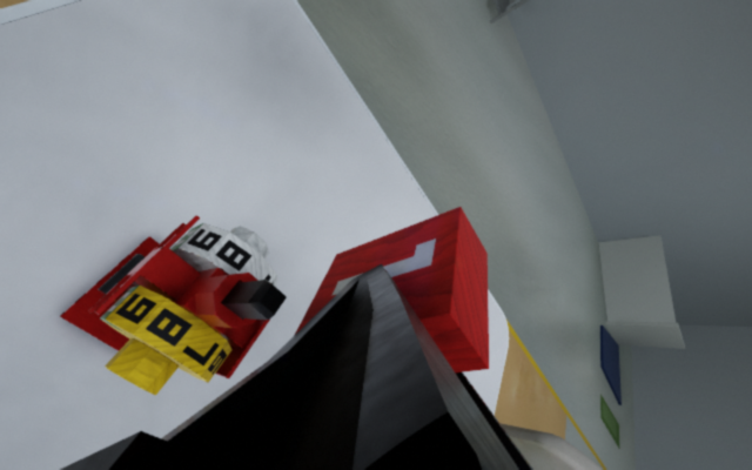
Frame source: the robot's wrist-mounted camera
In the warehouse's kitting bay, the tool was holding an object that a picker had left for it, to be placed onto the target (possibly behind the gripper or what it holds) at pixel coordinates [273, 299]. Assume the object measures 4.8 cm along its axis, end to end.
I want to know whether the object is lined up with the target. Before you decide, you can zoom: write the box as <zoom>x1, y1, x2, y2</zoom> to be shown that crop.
<zoom>230, 180, 450, 400</zoom>
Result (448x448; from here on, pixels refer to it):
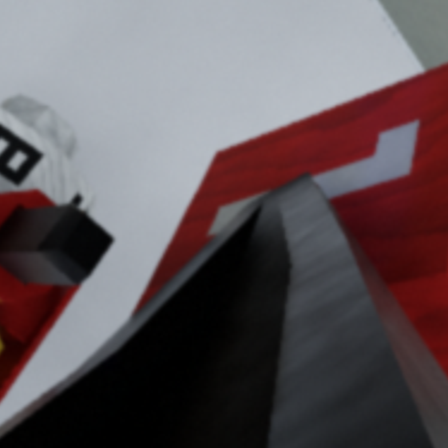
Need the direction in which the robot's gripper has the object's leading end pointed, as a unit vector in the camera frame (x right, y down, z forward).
[-0.80, 0.32, 0.50]
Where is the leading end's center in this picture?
(209, 274)
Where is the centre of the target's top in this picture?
(88, 243)
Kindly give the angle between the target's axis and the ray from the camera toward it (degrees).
29 degrees
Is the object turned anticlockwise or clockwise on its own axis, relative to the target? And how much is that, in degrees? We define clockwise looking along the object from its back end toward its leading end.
anticlockwise, 1 degree
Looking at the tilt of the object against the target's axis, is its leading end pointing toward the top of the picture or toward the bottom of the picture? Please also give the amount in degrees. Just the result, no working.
down, 12 degrees
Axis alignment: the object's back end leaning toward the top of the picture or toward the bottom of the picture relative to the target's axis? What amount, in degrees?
up, 12 degrees
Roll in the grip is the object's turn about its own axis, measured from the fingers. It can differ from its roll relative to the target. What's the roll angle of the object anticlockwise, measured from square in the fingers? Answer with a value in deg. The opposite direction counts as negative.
1
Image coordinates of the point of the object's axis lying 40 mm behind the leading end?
(436, 213)
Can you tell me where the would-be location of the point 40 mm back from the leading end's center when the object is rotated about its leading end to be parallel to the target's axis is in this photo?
(418, 278)
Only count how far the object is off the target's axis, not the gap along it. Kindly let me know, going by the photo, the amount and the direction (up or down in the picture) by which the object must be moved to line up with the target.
Up, 5.4 mm
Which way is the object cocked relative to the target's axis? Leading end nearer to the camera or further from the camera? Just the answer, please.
nearer
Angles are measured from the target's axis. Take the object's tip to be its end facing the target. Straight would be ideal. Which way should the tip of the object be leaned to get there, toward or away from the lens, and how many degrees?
Away from the lens, 10°
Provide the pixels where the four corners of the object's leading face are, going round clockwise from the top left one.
(216, 151), (275, 224), (200, 426), (114, 345)
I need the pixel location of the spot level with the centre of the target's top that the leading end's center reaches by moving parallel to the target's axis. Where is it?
(90, 271)
